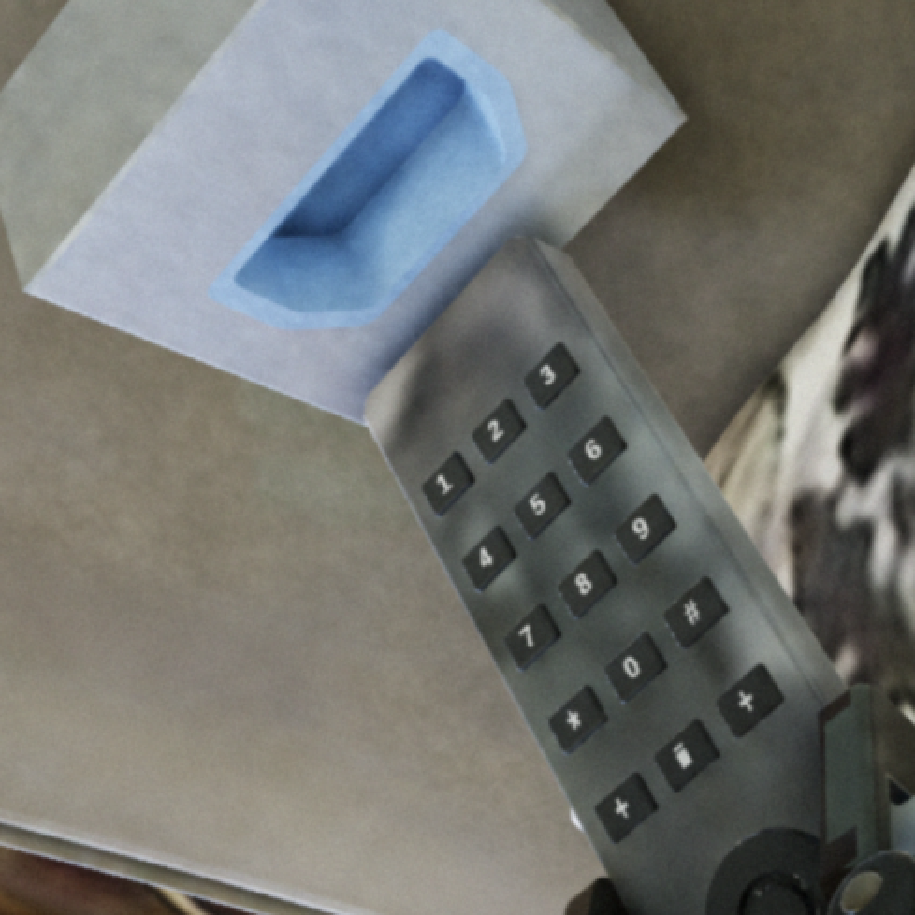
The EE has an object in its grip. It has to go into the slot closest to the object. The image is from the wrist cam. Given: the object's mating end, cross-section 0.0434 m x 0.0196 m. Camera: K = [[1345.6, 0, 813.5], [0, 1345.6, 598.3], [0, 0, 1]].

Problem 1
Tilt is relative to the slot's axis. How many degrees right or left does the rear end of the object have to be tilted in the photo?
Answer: 4° left.
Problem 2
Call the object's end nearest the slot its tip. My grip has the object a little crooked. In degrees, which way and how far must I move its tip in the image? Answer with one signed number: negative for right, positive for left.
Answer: -4°
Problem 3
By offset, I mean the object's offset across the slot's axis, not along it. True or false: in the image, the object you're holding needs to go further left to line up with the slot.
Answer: True
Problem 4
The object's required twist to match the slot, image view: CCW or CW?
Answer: CW
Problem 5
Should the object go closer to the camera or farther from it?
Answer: Closer
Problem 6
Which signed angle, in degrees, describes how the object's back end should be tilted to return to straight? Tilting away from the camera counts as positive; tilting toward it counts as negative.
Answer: -6°
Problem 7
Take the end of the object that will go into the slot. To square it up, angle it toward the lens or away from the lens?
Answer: Away from the lens
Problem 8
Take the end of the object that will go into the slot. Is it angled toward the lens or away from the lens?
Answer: Toward the lens
